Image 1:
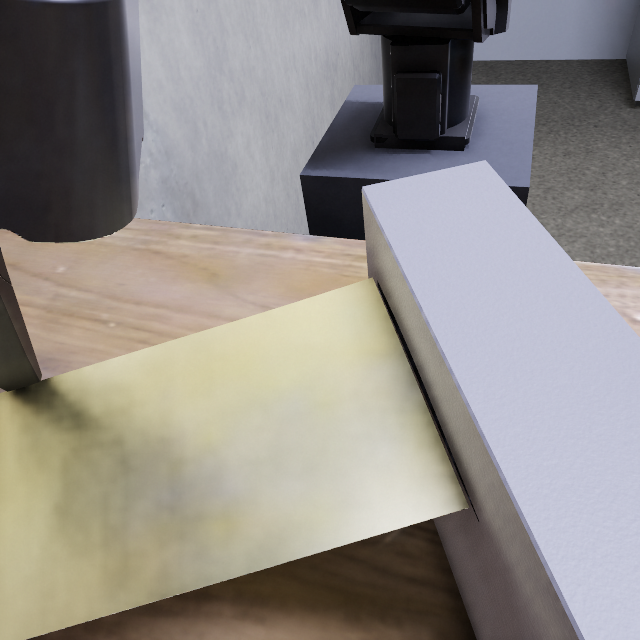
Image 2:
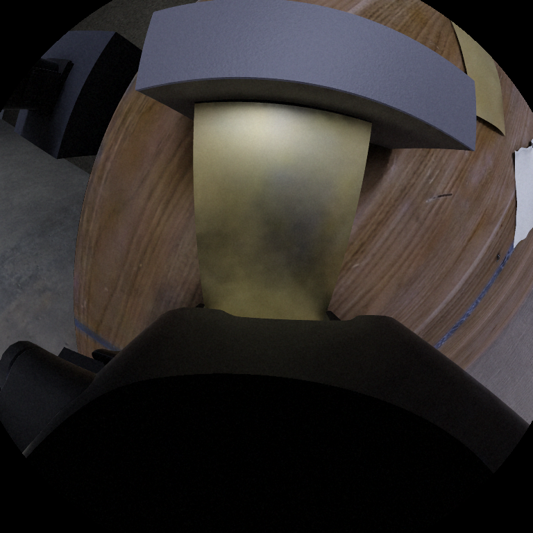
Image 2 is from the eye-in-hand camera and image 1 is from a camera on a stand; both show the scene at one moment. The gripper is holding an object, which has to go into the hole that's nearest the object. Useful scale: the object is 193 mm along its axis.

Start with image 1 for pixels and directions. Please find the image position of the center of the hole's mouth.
[418, 375]
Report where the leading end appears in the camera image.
[411, 369]
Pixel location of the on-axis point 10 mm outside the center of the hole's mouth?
[383, 383]
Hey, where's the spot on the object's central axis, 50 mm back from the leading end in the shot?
[237, 422]
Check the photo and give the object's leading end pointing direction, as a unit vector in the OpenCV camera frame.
[0.96, -0.29, -0.02]
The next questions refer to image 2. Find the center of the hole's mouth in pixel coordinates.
[286, 103]
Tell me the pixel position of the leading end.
[286, 104]
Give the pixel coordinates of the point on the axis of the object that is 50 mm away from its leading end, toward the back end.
[276, 210]
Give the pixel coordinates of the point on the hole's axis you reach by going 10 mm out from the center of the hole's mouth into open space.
[285, 123]
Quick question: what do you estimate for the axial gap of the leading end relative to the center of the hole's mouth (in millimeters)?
1.8 mm
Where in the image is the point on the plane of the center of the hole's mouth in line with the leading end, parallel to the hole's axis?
[287, 101]
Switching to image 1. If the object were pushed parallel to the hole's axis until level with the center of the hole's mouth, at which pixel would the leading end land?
[418, 368]
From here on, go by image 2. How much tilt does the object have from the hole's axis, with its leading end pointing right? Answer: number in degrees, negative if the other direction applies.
+0.2
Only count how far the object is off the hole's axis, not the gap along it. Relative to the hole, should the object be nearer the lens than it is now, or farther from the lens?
Farther
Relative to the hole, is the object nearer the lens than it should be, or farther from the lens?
Nearer
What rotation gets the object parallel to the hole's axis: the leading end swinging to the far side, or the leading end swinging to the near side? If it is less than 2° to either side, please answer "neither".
far side
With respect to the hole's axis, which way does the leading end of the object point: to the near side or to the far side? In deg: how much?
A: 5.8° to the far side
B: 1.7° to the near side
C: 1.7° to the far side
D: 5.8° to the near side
D
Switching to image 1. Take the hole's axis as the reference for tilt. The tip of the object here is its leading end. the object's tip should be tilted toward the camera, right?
no
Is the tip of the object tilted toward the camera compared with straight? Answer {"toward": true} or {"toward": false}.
{"toward": true}
